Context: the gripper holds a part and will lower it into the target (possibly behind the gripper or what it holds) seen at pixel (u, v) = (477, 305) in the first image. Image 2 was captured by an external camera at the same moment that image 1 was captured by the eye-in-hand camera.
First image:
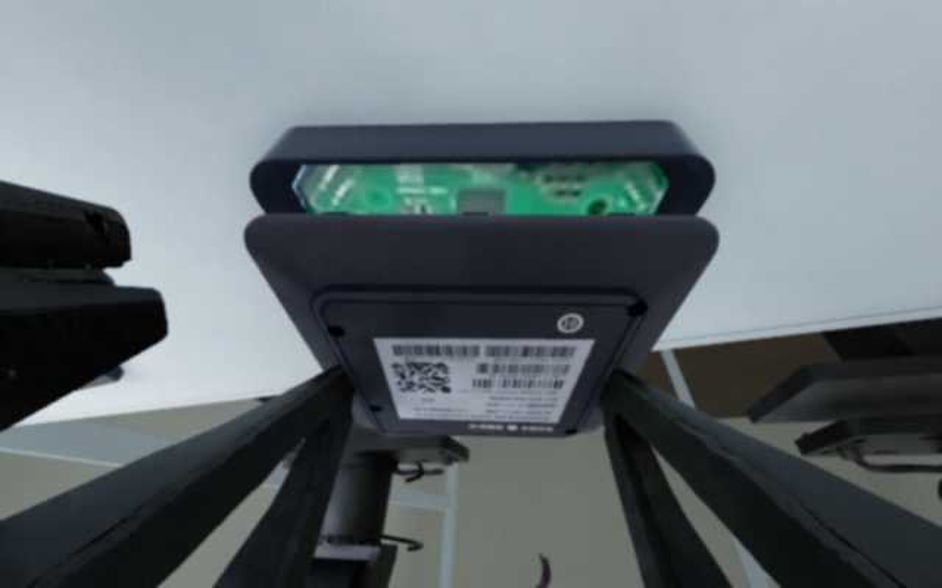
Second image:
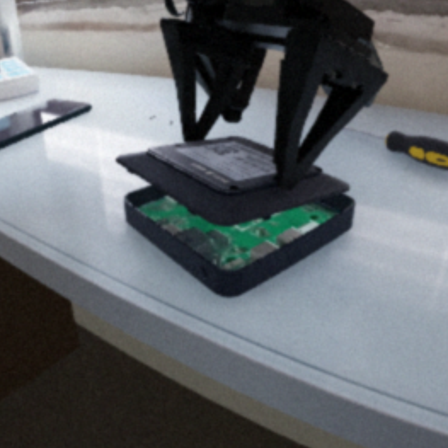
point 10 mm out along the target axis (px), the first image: (477, 329)
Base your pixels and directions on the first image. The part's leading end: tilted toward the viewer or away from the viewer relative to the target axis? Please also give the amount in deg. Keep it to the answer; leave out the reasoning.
away, 9°
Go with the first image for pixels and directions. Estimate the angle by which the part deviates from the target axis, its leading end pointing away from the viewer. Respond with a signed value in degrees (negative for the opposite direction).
9
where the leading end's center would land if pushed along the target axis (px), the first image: (477, 313)
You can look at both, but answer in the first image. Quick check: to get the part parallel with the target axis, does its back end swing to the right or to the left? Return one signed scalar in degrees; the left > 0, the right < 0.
0
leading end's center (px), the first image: (476, 353)
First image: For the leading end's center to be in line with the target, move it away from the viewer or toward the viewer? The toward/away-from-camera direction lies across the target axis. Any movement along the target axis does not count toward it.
toward
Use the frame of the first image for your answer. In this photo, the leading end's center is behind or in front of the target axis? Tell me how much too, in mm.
behind, 5 mm
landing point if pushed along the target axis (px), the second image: (231, 202)
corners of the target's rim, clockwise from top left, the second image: (120, 196), (243, 152), (359, 200), (228, 274)
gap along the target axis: 16 mm
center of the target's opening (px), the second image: (238, 199)
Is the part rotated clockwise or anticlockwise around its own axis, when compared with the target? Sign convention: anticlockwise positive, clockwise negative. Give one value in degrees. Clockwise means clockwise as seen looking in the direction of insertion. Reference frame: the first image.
-1
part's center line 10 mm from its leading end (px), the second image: (233, 162)
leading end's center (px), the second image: (231, 178)
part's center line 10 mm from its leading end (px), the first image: (475, 379)
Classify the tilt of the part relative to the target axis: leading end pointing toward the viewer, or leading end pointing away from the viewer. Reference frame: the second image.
toward
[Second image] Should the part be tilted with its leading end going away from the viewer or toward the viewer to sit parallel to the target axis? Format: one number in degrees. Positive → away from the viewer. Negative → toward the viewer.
6
